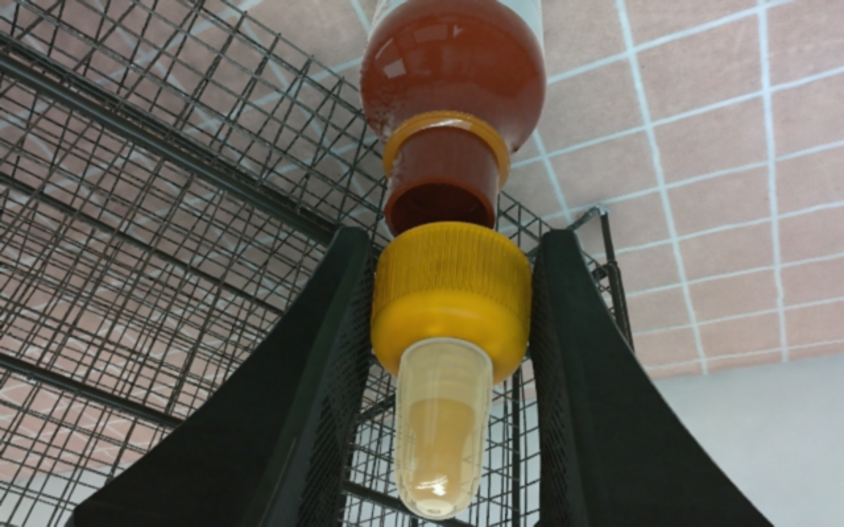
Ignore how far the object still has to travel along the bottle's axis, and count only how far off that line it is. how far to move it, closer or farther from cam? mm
closer, 5 mm
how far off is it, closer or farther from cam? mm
farther, 5 mm
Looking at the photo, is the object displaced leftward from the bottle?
No
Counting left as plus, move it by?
4 mm
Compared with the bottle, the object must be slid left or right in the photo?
Left
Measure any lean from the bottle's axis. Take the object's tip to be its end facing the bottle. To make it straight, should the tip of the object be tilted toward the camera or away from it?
The tip should be tilted 2° toward the camera.
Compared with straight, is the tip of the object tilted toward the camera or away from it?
The tip is tilted 2° away from the camera.
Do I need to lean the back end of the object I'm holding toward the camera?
No.
